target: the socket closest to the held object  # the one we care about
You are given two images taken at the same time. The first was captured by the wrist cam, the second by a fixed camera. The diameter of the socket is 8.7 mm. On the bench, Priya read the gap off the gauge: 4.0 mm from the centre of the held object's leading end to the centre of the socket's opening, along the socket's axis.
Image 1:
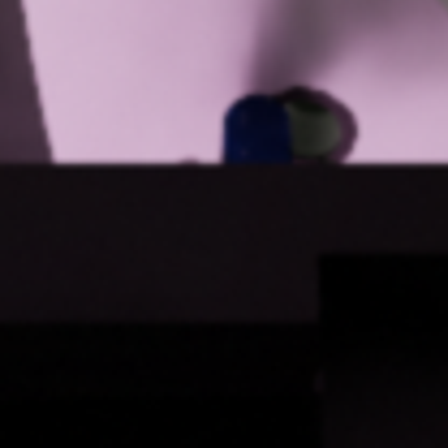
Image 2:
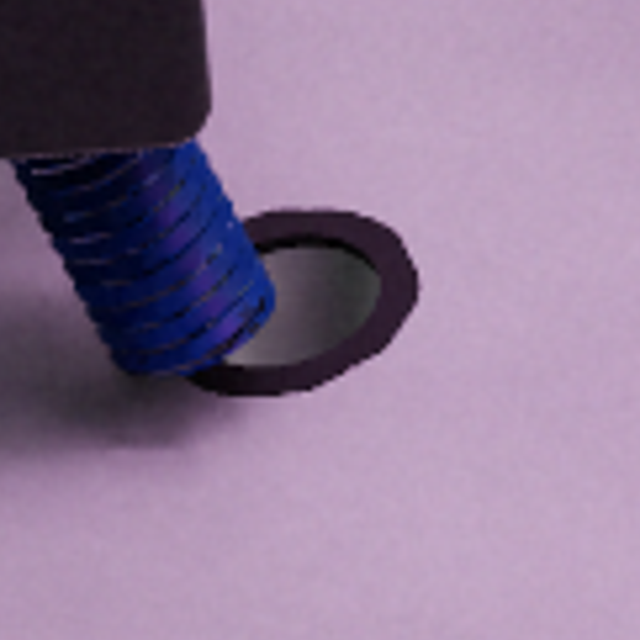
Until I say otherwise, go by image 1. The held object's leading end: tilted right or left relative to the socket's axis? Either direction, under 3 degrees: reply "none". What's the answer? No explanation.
Left
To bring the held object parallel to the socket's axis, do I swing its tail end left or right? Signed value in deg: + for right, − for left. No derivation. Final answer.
-7
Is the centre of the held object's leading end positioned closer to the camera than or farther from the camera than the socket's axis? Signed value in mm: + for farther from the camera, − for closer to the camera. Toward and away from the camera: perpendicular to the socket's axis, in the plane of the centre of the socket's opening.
-2.6
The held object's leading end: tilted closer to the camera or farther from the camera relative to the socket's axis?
Farther
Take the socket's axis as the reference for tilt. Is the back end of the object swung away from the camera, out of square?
No
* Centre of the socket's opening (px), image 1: (305, 130)
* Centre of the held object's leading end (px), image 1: (256, 123)
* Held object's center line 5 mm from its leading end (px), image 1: (256, 145)
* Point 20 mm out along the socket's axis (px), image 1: (283, 254)
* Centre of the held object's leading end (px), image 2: (195, 327)
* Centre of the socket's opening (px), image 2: (284, 300)
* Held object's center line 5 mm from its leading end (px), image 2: (149, 239)
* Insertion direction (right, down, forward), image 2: [0.23, 0.77, 0.59]
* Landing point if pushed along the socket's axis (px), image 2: (215, 394)
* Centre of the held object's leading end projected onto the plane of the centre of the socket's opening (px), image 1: (261, 102)
